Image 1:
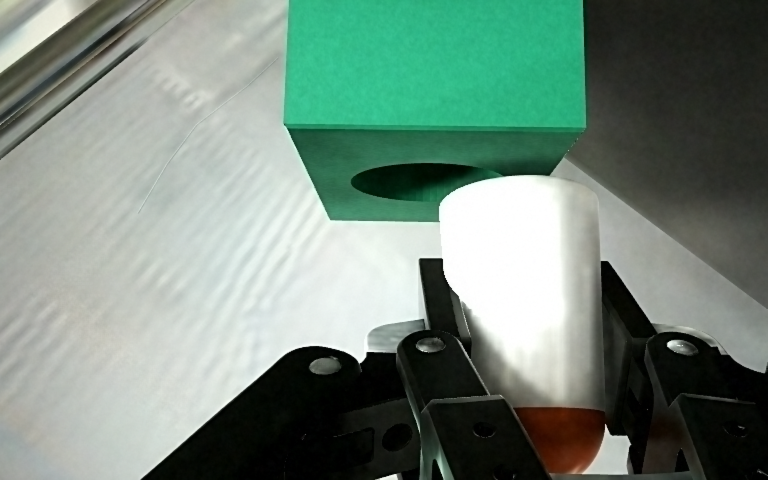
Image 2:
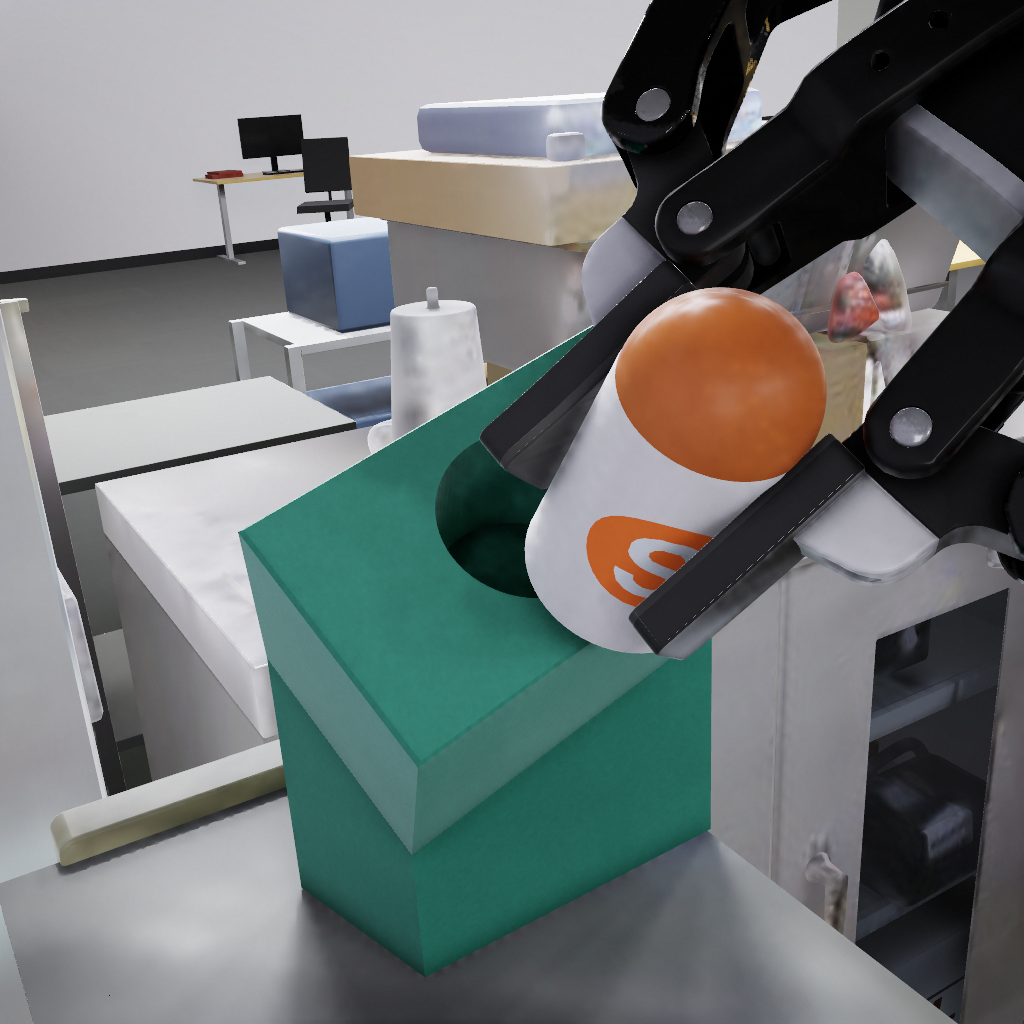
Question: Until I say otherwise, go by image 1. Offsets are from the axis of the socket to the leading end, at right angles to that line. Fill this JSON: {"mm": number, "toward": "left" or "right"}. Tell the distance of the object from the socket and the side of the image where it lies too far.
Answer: {"mm": 19.5, "toward": "right"}

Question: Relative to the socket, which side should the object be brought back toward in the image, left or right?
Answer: Left

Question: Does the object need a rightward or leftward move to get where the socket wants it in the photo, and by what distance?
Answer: Leftward, 19.5 mm

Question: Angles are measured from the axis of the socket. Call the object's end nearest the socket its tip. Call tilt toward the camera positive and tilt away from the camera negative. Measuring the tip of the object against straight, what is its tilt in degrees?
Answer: -8°

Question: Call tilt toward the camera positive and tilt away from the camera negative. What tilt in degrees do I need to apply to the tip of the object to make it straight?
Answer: +8°

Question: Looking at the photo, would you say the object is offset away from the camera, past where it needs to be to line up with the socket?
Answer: No

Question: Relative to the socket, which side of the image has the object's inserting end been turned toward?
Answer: Left

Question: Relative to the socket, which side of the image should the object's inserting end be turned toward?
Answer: Right
